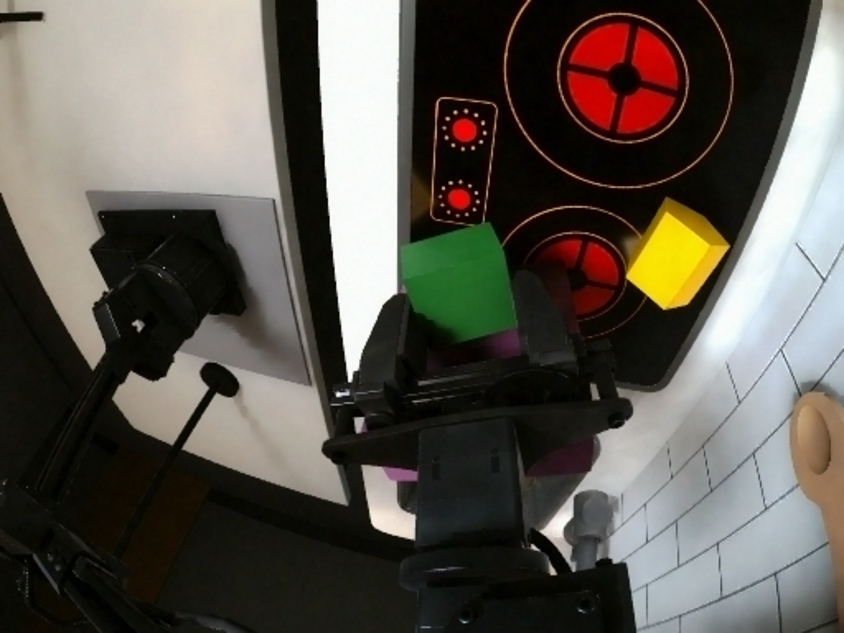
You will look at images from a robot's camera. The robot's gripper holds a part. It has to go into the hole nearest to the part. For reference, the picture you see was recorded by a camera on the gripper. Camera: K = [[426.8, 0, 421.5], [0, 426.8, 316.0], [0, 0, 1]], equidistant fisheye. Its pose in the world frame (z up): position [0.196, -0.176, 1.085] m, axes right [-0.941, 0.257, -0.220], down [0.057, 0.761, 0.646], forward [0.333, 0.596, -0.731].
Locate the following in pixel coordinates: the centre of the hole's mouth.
(450, 374)

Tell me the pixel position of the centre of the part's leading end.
(469, 319)

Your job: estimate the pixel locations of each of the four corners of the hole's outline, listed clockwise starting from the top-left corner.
(407, 353), (501, 344), (501, 399), (395, 405)

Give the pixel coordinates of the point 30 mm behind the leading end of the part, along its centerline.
(452, 262)

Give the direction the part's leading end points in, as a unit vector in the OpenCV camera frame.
[0.28, 0.75, 0.60]

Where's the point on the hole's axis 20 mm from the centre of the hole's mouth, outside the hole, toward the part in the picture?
(439, 339)

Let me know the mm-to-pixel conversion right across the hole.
2.4

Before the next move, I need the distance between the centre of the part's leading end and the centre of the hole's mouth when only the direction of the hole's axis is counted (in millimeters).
11 mm

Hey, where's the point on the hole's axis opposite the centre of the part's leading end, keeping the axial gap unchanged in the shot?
(444, 356)

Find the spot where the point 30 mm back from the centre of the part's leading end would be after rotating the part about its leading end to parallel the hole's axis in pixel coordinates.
(454, 261)

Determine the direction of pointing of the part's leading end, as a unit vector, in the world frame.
[-0.02, 1.00, -0.01]

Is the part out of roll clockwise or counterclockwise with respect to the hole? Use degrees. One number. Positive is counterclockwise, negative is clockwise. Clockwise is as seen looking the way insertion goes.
12.1

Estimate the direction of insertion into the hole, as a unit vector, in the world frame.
[0.00, 1.00, 0.00]

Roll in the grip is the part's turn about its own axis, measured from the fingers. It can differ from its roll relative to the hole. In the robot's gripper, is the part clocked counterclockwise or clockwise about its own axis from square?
counterclockwise

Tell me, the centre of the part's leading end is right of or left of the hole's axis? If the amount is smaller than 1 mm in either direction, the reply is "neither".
right

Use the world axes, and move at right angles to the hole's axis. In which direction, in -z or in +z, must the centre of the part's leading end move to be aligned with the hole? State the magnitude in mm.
+z, 22 mm

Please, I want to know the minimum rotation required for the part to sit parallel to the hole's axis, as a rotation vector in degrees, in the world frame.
[1, 0, -1]

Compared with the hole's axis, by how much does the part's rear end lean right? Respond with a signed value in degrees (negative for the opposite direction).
-1.2

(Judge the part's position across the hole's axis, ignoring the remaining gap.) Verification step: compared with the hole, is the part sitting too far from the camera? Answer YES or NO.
YES

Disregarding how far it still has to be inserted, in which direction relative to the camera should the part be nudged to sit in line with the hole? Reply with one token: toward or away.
toward

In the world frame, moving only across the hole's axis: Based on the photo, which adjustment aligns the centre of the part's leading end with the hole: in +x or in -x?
+x
